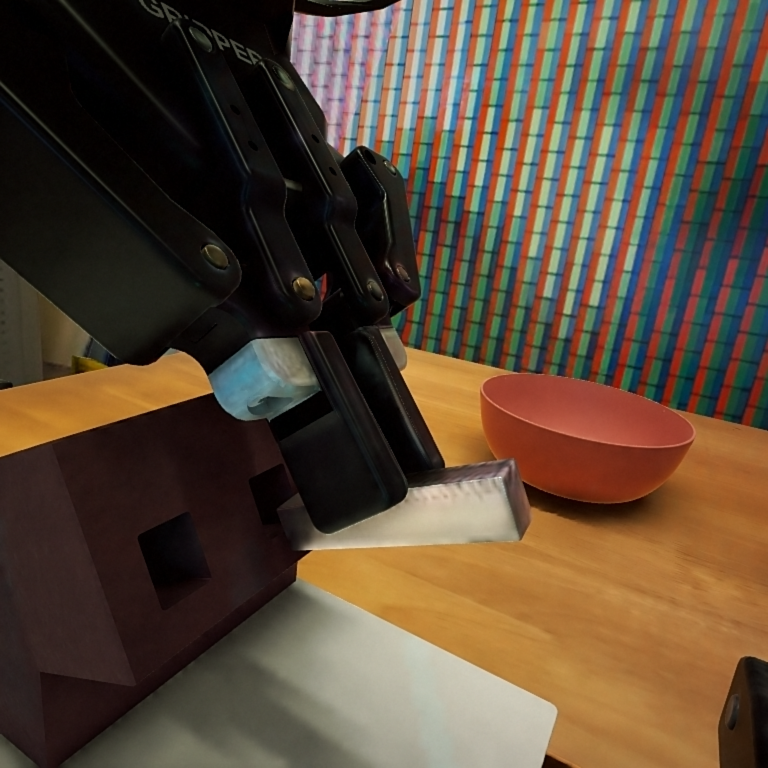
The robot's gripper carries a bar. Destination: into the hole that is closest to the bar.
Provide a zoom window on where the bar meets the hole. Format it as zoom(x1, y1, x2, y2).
zoom(230, 360, 480, 610)
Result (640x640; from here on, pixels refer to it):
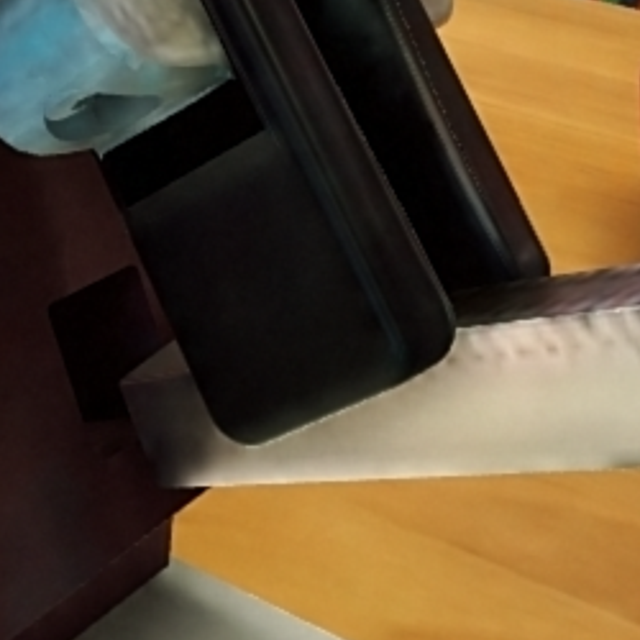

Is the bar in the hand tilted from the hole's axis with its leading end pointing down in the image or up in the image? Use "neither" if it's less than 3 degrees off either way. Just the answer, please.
neither
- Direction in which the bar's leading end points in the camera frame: [-0.81, 0.21, 0.55]

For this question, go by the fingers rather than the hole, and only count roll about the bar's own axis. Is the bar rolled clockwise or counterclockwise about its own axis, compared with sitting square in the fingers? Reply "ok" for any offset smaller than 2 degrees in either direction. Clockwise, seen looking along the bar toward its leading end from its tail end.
Counterclockwise
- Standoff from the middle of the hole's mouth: 1 mm

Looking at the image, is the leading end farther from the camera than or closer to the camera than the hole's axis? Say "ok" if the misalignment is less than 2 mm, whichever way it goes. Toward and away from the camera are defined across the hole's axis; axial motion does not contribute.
Farther
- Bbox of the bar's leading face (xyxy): [112, 335, 214, 492]
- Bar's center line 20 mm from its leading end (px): [332, 395]
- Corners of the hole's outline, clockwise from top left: [45, 306], [135, 260], [183, 409], [98, 466]
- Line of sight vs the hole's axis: 44 degrees
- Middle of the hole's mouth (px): [117, 360]

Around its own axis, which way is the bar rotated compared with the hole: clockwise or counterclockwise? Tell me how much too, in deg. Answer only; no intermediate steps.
5 degrees counterclockwise

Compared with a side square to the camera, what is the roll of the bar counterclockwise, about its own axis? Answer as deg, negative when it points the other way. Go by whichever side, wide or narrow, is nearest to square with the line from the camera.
26
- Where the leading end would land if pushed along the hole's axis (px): [154, 413]
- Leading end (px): [165, 412]
